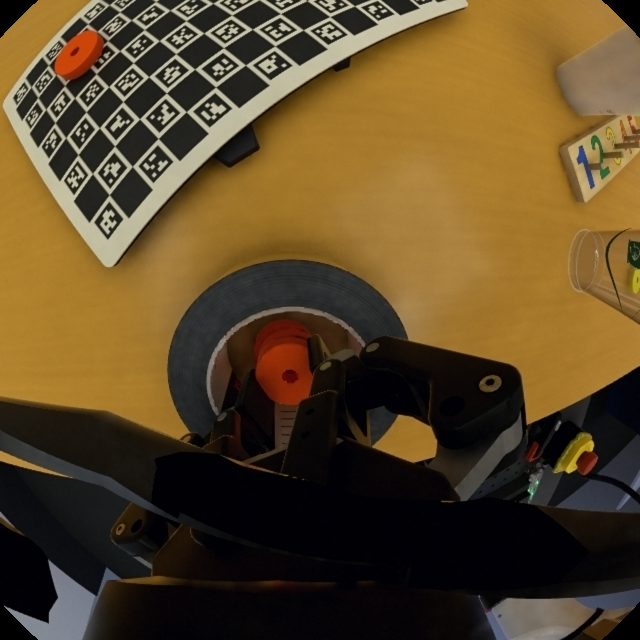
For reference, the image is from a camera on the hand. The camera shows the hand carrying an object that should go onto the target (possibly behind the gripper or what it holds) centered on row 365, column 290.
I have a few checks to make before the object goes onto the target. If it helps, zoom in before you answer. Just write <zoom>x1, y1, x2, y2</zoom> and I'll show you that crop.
<zoom>240, 320, 360, 440</zoom>
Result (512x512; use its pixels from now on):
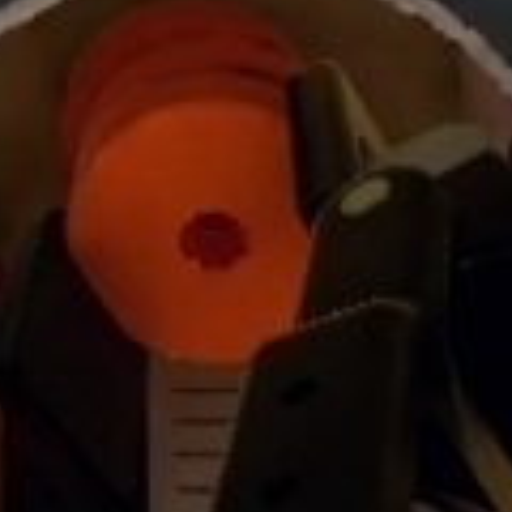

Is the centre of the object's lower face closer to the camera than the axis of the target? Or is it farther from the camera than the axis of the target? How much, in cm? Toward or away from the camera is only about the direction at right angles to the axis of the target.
closer, 0.01 cm

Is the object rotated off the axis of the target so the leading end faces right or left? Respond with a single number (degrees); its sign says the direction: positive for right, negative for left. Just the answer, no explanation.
3
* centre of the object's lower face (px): (216, 203)
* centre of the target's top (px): (215, 194)
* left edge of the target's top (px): (75, 208)
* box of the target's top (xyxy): [75, 64, 353, 313]
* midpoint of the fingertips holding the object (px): (216, 206)
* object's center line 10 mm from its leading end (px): (215, 241)
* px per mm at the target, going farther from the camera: 7.0
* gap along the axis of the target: 0.26 cm
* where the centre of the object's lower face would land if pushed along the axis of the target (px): (215, 194)
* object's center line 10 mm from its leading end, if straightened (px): (220, 240)
